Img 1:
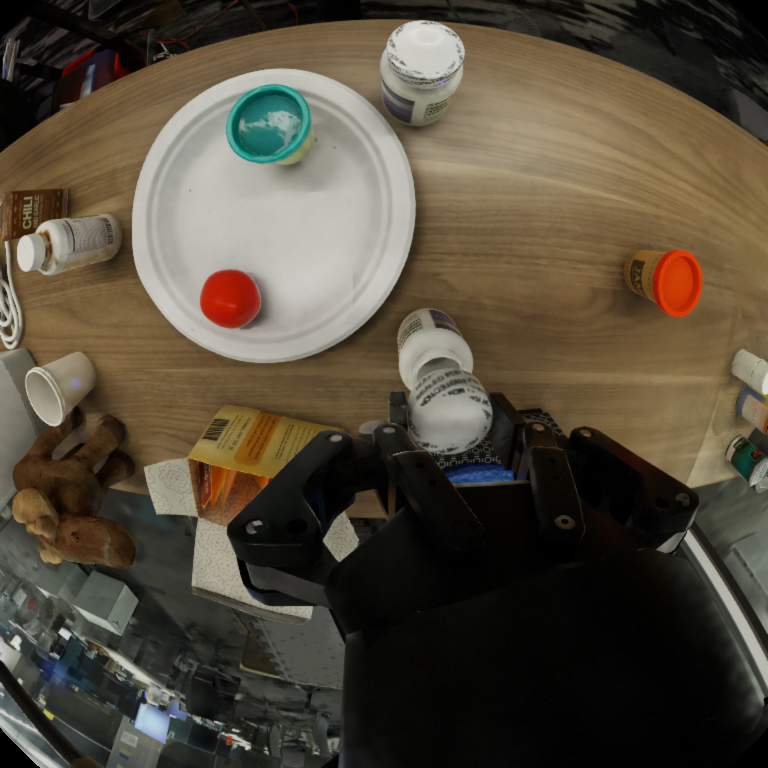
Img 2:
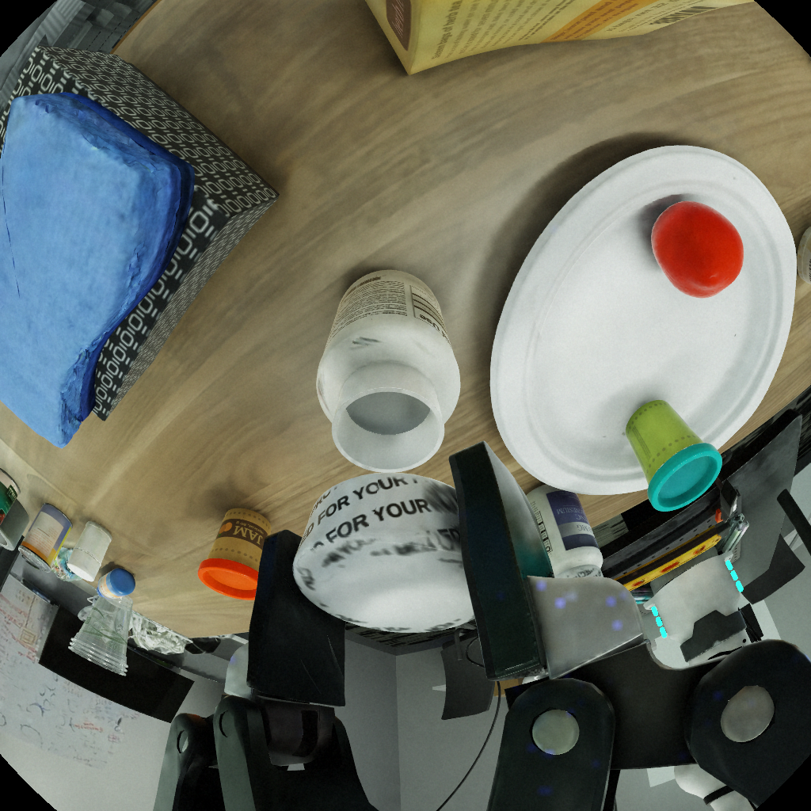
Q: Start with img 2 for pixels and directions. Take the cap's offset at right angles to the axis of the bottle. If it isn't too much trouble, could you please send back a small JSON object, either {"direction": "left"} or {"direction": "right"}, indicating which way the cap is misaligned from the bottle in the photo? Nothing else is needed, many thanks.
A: {"direction": "right"}

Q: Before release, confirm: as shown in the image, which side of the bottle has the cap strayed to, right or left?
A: Right

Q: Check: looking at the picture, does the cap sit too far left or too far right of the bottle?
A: Too far right

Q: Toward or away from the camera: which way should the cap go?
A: Toward the camera

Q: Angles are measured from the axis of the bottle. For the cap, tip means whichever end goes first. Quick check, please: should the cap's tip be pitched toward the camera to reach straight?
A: Yes

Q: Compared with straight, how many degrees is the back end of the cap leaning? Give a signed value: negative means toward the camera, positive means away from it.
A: -5.3°

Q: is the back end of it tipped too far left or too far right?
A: left

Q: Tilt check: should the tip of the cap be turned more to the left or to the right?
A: left
